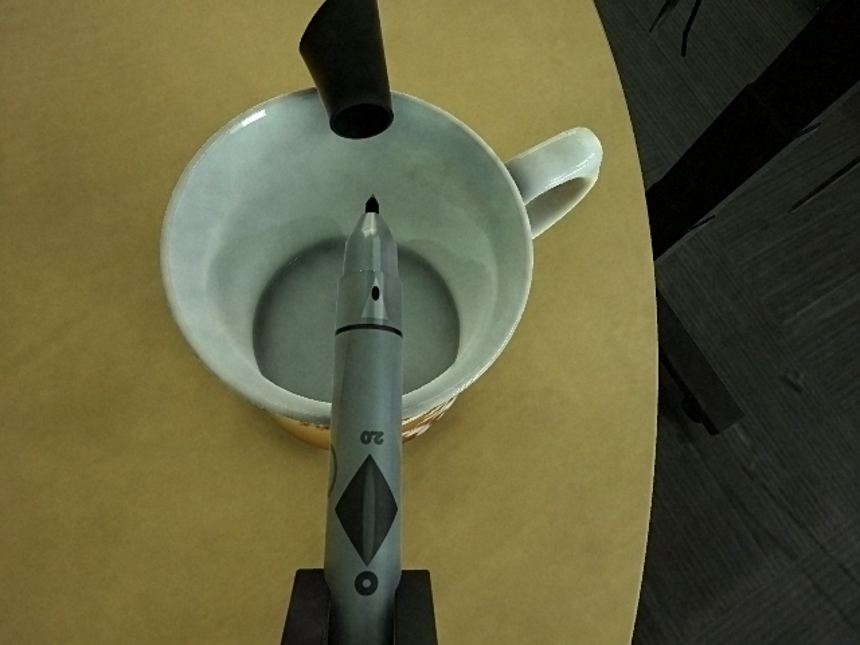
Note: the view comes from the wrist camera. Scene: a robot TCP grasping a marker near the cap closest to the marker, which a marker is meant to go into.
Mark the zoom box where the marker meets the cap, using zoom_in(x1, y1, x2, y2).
zoom_in(260, 90, 490, 320)
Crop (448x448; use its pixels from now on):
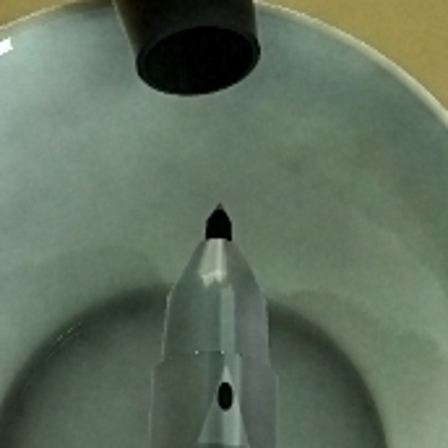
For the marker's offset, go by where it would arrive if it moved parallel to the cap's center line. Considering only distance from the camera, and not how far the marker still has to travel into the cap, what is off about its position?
It is too far from the camera
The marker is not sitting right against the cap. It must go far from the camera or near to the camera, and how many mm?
Near to the camera, by 2.7 mm.
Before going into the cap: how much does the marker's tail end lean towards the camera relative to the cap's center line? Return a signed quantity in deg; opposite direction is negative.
4.4
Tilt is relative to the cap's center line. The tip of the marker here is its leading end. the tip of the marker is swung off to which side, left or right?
right
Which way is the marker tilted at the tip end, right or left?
Right
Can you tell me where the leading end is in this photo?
(219,201)
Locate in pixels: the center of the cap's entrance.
(199,60)
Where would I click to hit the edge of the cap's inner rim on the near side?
(193,26)
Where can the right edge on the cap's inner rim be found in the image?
(253,52)
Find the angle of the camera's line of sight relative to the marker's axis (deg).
58.3 degrees
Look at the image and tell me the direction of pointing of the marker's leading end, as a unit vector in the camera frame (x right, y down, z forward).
[-0.01, -0.94, 0.33]
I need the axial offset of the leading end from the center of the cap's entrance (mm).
18.7 mm
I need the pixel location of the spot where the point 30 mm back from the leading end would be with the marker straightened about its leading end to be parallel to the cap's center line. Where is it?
(257,427)
